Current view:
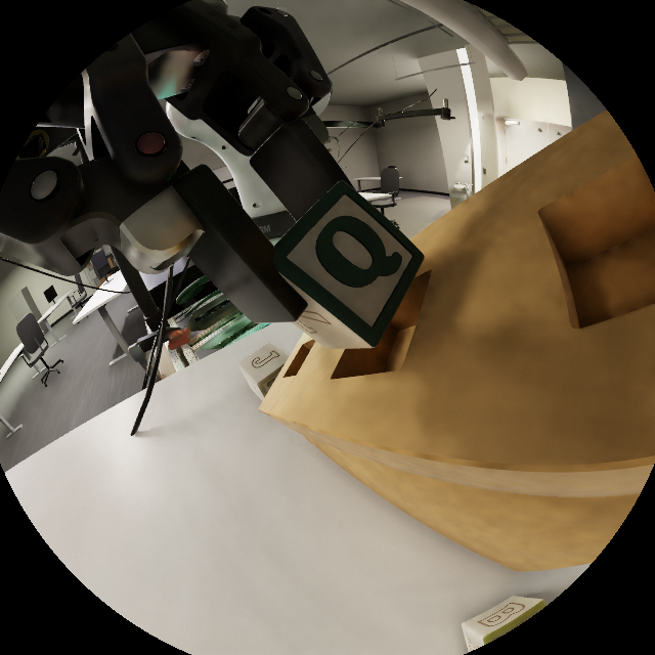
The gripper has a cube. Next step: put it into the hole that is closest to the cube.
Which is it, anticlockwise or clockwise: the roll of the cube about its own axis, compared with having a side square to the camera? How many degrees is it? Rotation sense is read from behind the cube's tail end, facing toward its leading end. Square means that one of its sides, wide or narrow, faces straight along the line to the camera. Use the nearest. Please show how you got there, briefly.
Across its leading end, its midline runs from (346, 350) to (395, 270)
Square to the camera, that would run from (339, 345) to (406, 268)
So it's rolled about 28° anticlockwise
So: 28° anticlockwise

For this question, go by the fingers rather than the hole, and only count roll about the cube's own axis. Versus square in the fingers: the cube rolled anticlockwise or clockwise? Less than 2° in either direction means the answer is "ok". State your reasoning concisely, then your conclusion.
Across its leading end, its midline runs from (346, 350) to (395, 270)
Square in the fingers, that would run from (351, 349) to (390, 273)
So it's rolled about 10° clockwise
So: clockwise

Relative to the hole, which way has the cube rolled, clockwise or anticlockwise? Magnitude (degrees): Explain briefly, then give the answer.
Across its leading end, its midline runs from (346, 350) to (395, 270)
Matched to the hole, that would run from (351, 349) to (389, 273)
So it's rolled about 11° clockwise
So: 11° clockwise
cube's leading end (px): (373, 307)
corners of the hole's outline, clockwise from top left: (367, 304), (432, 268), (400, 369), (329, 379)
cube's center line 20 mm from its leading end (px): (319, 261)
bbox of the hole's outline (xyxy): [329, 268, 432, 379]
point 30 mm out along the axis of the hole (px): (297, 262)
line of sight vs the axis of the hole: 66°
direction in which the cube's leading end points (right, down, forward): [0.77, 0.60, 0.23]
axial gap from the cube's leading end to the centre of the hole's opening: 5.4 mm
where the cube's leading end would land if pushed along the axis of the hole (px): (386, 318)
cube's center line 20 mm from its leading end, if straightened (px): (318, 263)
